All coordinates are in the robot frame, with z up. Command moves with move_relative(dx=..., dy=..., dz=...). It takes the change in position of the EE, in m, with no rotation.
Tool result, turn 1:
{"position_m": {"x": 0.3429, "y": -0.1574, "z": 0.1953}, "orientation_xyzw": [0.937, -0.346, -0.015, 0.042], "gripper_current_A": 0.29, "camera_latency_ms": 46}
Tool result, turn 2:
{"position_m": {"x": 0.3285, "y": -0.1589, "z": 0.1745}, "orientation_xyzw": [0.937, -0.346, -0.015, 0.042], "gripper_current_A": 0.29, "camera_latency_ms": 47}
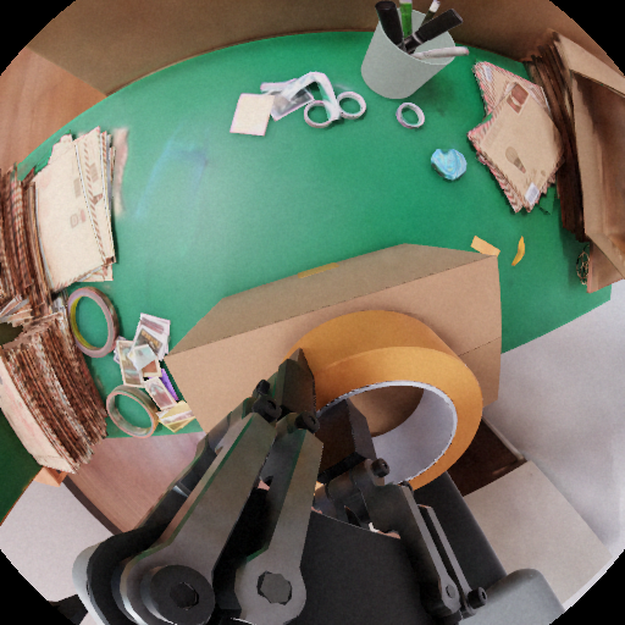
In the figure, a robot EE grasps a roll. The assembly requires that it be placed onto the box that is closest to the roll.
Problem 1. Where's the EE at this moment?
{"x": 0.3285, "y": -0.1589, "z": 0.1745}
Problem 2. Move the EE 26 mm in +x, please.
move_relative(dx=0.0260, dy=0.0000, dz=0.0000)
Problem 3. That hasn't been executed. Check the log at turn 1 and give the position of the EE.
{"x": 0.3429, "y": -0.1574, "z": 0.1953}
